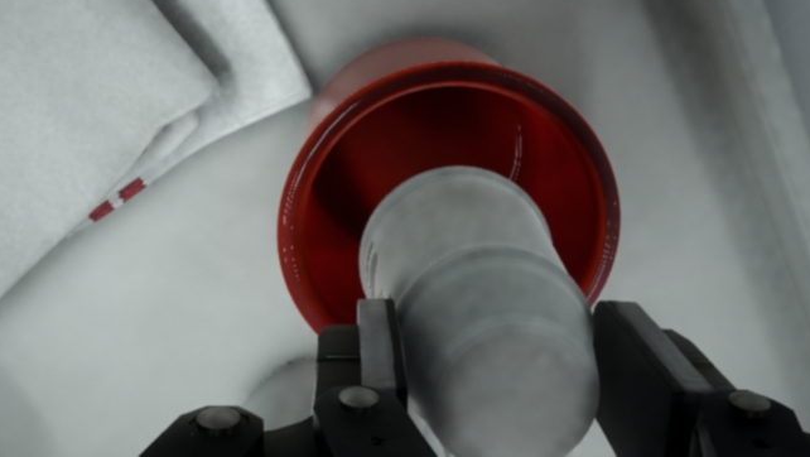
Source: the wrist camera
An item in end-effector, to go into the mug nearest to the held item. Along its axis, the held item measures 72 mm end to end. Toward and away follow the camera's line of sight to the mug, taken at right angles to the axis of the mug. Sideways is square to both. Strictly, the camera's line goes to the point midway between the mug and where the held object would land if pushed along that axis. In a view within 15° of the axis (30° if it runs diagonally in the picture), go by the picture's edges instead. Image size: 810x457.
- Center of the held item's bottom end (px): (454, 258)
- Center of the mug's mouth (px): (447, 234)
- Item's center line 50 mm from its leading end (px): (492, 348)
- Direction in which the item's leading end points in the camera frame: [-0.02, -0.25, 0.97]
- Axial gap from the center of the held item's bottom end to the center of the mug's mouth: 25.8 mm
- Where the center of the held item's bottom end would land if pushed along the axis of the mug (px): (439, 219)
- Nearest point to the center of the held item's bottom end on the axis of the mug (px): (464, 274)
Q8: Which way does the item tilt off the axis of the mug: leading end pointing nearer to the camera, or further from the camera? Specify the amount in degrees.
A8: Further, 4 deg
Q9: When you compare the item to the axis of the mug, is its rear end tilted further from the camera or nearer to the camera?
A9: Nearer
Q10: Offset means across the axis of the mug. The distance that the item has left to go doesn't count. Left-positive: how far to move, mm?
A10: -0.6 mm
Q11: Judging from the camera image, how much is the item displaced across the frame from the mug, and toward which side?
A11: 0.6 mm toward the left
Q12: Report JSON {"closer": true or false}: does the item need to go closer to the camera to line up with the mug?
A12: {"closer": false}
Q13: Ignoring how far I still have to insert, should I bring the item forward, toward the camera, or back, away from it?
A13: I should bring it back.
